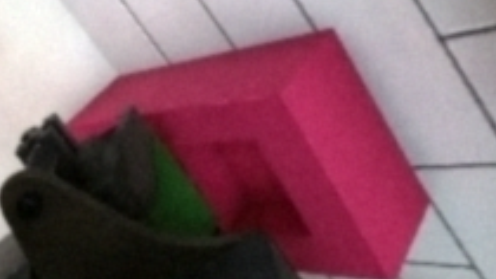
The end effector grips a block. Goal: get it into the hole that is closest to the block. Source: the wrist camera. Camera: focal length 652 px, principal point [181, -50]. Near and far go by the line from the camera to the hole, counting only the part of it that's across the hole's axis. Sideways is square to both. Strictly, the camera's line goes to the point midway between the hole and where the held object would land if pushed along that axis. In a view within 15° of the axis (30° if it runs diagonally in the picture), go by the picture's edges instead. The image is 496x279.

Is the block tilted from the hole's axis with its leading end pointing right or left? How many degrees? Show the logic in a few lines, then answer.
Leading end at [139, 187]
10 mm back along its center line: [127, 212]
If it were straight, that would be at [119, 210]
The difference has a component of 6.9 px right
At about 3.35 px/mm, that's 6.9 / 3.35 = 2.1 mm
Its back end leans asin(2.1 / 10) = 12° that way, so its leading end points left
Answer: Left, 12 deg

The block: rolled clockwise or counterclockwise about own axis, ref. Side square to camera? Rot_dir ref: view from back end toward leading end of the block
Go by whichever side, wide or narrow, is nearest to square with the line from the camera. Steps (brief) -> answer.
Across its leading end, its midline runs from [106, 144] to [172, 229]
Square to the camera, that would run from [90, 159] to [190, 216]
So it's rolled about 32° clockwise
Answer: Clockwise

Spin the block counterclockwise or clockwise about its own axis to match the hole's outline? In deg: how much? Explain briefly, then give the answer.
Across its leading end, its midline runs from [106, 144] to [172, 229]
Matched to the hole, that would run from [107, 144] to [171, 229]
So it's rolled about 1° counterclockwise
Answer: Clockwise, 1 deg

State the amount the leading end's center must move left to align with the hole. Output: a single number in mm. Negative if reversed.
-24.4

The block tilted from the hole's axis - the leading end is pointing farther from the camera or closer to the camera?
Farther
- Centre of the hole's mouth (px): [239, 188]
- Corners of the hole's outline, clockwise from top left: [172, 145], [254, 138], [313, 236], [225, 231]
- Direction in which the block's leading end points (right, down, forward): [0.34, -0.44, 0.83]
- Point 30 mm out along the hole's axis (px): [187, 259]
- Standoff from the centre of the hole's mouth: 22.8 mm
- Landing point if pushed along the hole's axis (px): [181, 140]
